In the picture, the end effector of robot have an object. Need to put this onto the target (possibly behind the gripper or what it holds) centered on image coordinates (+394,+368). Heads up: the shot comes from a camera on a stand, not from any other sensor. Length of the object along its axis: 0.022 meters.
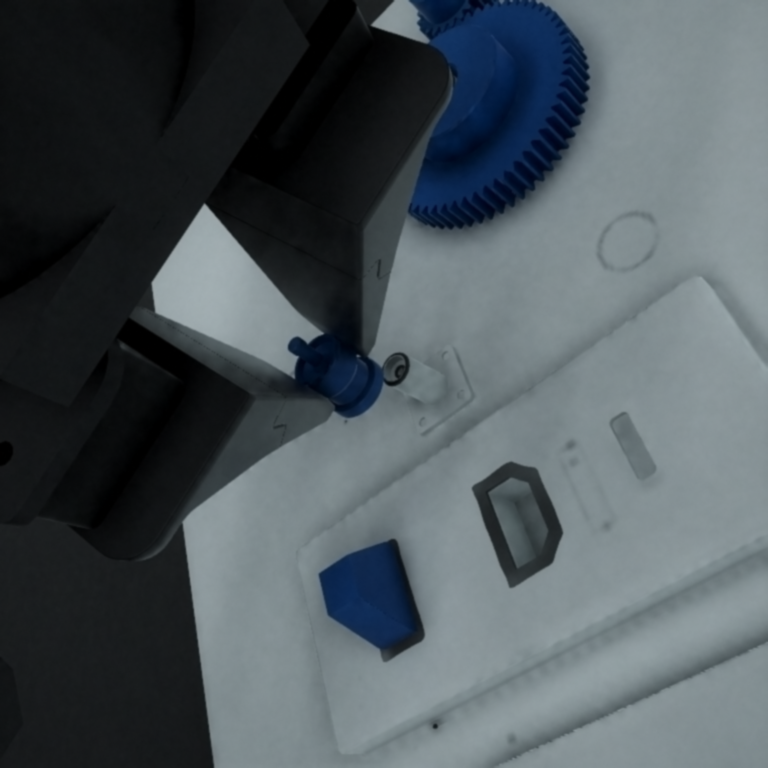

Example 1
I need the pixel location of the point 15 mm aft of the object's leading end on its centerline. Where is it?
[316, 359]

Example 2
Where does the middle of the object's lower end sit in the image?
[360, 390]

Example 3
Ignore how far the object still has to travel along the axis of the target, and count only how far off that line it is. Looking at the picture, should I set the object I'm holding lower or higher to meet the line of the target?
higher

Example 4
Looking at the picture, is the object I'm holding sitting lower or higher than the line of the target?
lower

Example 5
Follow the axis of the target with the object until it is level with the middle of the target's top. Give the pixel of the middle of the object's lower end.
[376, 397]

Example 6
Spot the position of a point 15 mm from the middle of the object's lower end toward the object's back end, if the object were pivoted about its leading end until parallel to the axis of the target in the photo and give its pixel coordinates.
[314, 369]

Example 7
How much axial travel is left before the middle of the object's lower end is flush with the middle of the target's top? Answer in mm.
6 mm

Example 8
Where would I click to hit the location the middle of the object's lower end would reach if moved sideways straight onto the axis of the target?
[378, 360]

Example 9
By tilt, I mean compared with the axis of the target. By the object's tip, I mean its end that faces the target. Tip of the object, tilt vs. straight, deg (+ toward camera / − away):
4°

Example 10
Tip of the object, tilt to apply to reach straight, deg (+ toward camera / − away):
-4°

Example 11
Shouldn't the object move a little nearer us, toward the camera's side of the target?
Yes
